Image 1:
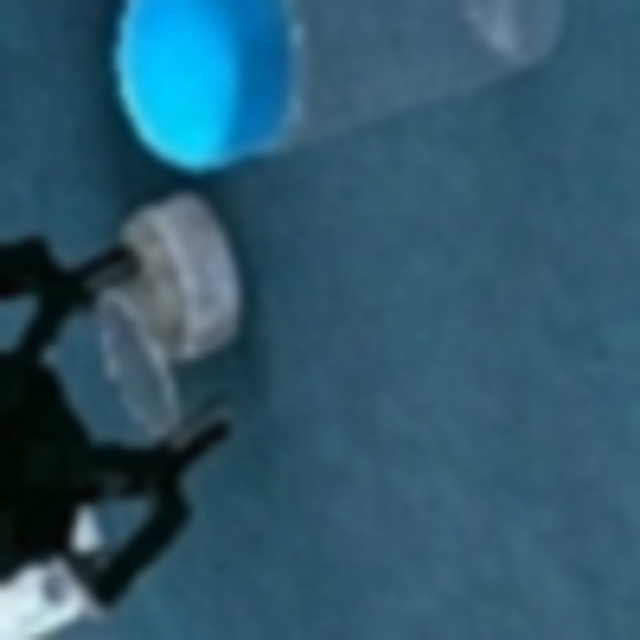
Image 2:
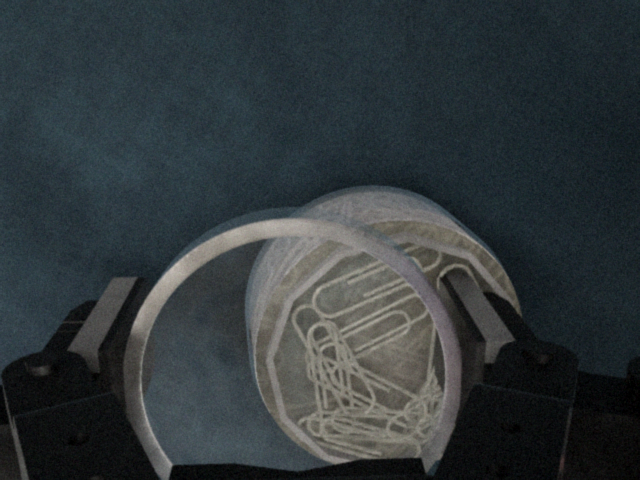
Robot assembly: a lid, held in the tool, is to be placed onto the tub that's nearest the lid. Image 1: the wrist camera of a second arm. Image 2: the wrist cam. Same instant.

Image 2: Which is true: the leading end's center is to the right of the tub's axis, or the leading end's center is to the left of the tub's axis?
Left
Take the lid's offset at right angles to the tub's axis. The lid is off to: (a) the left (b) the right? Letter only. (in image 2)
a
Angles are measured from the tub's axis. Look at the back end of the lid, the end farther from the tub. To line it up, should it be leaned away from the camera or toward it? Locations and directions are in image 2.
Away
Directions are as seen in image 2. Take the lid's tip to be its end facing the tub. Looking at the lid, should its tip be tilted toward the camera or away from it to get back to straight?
toward
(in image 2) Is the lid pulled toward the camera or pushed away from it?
pulled
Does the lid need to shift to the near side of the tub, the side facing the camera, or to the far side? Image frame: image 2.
far
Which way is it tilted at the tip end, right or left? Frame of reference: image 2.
right
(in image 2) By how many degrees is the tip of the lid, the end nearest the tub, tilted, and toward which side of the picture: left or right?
3° to the right
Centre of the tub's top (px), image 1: (147, 292)
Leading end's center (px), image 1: (156, 353)
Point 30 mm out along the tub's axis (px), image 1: (91, 317)
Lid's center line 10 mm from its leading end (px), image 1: (138, 365)
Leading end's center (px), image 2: (294, 360)
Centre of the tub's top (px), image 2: (396, 360)
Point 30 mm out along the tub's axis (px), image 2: (438, 439)
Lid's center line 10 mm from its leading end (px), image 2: (294, 381)
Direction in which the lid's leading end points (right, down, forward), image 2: [-0.05, -0.22, 0.97]
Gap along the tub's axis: 6.2 mm
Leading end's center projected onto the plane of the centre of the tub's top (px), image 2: (291, 346)
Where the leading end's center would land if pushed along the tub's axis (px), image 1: (167, 348)
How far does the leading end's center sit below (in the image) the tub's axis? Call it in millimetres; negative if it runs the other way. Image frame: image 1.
22.6
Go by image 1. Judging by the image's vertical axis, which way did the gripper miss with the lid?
Down
